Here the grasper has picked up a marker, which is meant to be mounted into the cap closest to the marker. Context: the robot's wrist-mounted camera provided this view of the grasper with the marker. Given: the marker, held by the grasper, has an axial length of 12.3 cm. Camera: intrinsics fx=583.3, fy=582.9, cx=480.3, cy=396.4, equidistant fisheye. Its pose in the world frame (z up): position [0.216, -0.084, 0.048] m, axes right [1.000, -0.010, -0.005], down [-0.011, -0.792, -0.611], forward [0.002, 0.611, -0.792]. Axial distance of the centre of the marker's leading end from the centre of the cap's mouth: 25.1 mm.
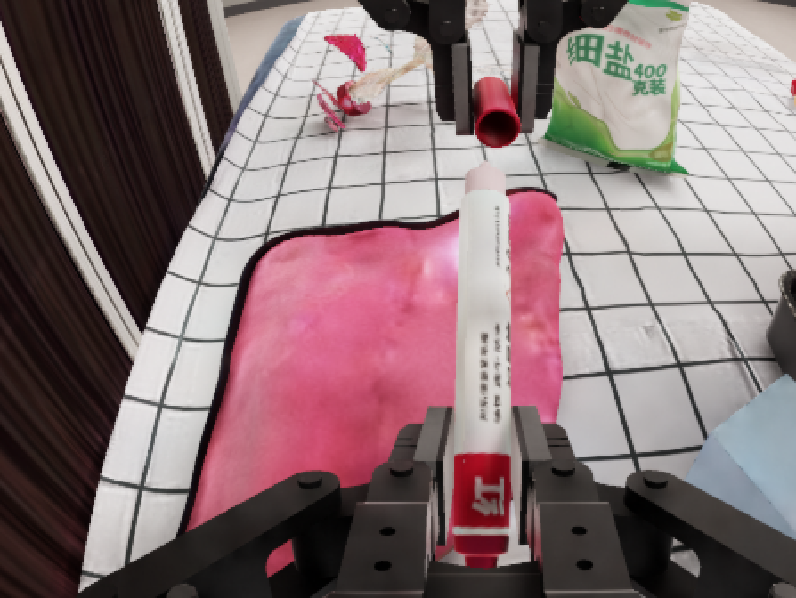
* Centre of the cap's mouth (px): (497, 128)
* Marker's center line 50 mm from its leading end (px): (484, 306)
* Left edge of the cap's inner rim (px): (478, 131)
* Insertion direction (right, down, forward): [-0.06, -0.79, 0.61]
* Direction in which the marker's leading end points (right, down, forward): [0.01, -0.98, 0.22]
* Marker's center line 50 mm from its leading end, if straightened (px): (498, 258)
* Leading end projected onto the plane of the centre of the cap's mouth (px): (480, 128)

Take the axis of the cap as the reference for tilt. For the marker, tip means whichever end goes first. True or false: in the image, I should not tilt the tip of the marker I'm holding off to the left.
False

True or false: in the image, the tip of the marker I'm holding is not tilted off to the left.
True

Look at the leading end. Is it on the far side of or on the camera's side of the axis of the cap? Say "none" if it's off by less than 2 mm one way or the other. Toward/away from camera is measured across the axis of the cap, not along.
none

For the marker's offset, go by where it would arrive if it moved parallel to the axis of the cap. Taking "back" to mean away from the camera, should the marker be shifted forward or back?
back

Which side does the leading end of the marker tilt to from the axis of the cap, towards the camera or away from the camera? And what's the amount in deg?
Towards, 24.3°

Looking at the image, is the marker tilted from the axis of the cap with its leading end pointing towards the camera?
Yes

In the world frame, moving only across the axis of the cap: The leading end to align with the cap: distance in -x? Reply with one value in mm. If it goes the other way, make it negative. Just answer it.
-6

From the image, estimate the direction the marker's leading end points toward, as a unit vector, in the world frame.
[0.02, 0.90, 0.43]

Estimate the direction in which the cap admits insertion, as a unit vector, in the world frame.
[-0.05, 1.00, 0.00]

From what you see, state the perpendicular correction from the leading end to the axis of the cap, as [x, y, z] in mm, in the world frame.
[6.1, 0.3, -0.4]
